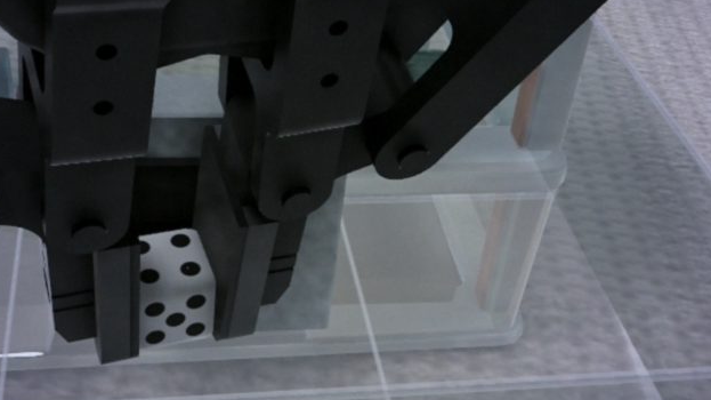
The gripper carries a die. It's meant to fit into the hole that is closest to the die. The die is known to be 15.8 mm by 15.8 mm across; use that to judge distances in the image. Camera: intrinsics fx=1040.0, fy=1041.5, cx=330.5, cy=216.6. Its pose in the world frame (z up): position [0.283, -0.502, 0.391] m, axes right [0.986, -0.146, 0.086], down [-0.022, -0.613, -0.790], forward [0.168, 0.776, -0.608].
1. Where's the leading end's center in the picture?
(155, 259)
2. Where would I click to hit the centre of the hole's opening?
(152, 209)
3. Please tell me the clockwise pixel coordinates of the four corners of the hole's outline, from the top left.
(95, 166), (207, 165), (205, 250), (100, 252)
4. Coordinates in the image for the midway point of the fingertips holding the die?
(166, 286)
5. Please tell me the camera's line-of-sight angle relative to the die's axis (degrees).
46
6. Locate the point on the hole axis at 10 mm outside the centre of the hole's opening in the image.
(153, 243)
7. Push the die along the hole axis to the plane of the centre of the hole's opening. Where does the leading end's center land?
(155, 234)
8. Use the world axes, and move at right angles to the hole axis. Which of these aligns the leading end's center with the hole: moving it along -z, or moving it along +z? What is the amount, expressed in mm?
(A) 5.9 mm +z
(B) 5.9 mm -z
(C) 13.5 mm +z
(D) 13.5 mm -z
A
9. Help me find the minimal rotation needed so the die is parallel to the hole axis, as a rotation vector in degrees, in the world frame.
[-5, 0, -12]
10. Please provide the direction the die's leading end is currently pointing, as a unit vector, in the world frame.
[-0.21, 0.97, 0.08]
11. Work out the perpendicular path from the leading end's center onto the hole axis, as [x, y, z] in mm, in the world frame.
[-0.4, 0.0, 5.9]
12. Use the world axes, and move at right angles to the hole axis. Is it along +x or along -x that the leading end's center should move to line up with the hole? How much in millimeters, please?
0.4 mm -x
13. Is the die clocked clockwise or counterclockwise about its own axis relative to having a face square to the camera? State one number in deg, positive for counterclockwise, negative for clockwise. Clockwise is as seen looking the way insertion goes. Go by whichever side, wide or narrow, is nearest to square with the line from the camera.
-12
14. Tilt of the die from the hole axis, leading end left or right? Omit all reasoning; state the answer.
left
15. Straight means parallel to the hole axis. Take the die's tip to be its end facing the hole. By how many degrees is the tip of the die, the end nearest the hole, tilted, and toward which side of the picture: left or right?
12° to the left
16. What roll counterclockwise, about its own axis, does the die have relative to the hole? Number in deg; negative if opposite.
1
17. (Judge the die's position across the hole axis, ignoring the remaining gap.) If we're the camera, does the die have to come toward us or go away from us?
toward us
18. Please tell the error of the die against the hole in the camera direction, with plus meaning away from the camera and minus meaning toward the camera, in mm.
+5.9 mm
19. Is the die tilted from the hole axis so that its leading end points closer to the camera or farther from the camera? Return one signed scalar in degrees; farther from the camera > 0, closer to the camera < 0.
-5
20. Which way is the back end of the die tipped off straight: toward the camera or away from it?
The back end is tipped away from the camera.
